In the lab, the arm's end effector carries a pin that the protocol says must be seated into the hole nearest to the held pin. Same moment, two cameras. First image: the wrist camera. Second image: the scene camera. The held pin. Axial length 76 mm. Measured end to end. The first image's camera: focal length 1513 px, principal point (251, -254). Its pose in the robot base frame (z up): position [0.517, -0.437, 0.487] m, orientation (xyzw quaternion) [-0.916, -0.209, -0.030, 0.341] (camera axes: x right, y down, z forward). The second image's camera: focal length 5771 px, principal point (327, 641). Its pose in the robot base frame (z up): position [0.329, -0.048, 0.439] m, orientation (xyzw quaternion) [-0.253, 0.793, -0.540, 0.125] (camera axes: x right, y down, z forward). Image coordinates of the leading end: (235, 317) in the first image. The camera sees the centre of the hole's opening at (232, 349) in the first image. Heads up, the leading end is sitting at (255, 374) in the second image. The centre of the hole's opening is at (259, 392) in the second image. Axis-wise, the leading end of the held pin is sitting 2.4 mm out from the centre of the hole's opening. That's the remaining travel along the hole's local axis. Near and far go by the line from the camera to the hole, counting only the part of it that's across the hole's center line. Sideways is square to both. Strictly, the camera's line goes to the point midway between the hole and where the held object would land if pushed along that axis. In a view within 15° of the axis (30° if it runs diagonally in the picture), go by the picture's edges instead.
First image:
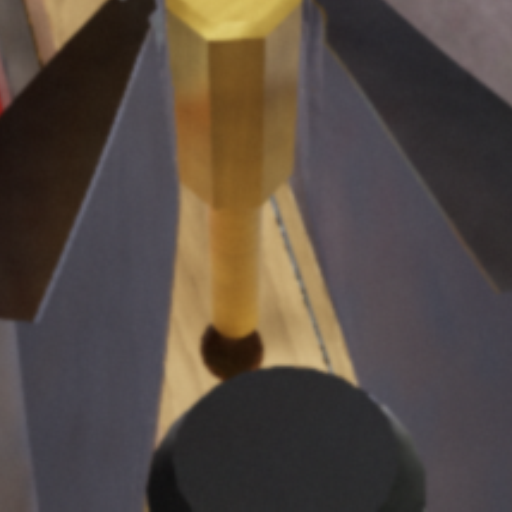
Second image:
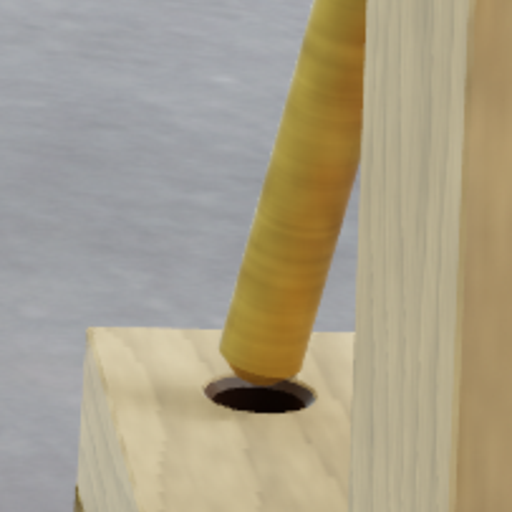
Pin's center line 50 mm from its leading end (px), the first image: (233, 121)
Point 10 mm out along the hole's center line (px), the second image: (269, 257)
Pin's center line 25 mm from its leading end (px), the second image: (346, 47)
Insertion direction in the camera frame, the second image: [-0.07, 0.92, 0.38]
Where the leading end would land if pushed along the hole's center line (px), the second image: (252, 407)
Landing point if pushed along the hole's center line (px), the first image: (231, 324)
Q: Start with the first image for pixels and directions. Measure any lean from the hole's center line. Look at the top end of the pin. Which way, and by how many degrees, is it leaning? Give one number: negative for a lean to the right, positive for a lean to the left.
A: +11°
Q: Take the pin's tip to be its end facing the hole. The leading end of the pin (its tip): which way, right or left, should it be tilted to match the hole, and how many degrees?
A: Left, 11°
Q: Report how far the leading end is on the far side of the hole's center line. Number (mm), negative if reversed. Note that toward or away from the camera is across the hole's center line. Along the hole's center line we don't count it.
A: 2.5
